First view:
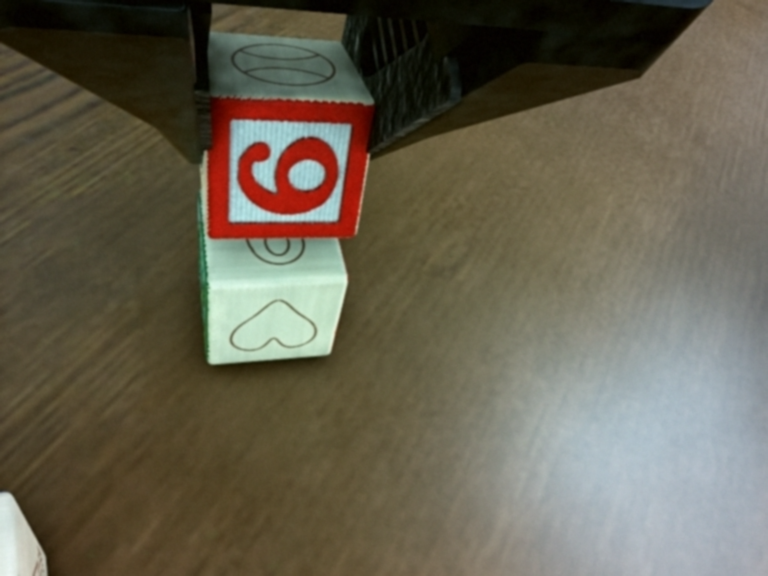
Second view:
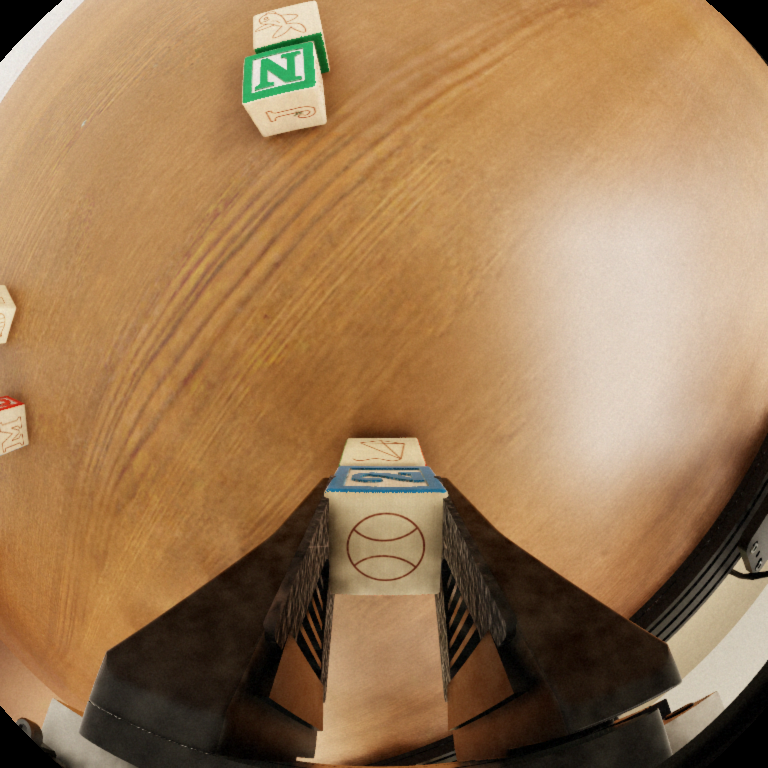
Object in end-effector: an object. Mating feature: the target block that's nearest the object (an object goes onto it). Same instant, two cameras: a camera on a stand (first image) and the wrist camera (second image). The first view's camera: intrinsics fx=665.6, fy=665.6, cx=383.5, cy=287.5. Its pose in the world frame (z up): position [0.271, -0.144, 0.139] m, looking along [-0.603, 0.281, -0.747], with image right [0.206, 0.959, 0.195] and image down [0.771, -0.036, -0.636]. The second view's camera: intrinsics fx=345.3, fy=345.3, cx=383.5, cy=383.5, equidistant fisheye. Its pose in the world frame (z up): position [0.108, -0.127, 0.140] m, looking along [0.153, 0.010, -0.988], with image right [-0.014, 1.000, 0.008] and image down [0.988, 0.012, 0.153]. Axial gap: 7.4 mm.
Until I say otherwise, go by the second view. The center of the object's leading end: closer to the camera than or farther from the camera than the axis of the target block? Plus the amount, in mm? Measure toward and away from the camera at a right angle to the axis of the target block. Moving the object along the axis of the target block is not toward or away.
1.7 mm closer
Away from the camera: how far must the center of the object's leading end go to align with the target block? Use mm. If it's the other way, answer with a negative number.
1.7
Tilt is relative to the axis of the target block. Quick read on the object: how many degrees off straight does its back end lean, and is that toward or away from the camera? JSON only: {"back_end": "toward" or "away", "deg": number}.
{"back_end": "toward", "deg": 10}
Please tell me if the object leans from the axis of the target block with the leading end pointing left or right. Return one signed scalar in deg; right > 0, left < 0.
-1
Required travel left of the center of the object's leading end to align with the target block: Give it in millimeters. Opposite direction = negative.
0.3
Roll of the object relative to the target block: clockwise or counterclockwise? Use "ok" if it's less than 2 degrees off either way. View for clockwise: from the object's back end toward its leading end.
ok
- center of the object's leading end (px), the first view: [274, 200]
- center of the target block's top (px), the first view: [271, 230]
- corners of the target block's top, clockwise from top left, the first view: [197, 184], [326, 184], [350, 278], [206, 285]
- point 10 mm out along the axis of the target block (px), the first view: [275, 197]
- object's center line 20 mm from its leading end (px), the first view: [280, 114]
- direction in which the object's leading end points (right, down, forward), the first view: [-0.16, 0.77, 0.62]
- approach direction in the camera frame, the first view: [-0.20, 0.64, 0.75]
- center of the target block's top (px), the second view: [382, 503]
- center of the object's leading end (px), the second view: [383, 509]
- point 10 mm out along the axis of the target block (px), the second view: [382, 517]
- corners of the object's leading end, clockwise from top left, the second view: [337, 464], [431, 465], [427, 549], [339, 548]
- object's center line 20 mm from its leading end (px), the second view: [385, 532]
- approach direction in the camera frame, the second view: [-0.01, -0.15, 0.99]
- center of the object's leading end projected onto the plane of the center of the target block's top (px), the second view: [383, 499]
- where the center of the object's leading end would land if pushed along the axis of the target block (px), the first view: [272, 224]
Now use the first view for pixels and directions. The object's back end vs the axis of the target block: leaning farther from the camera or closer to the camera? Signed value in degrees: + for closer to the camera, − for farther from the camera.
-10
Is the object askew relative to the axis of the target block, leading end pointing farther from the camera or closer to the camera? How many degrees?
10 degrees closer
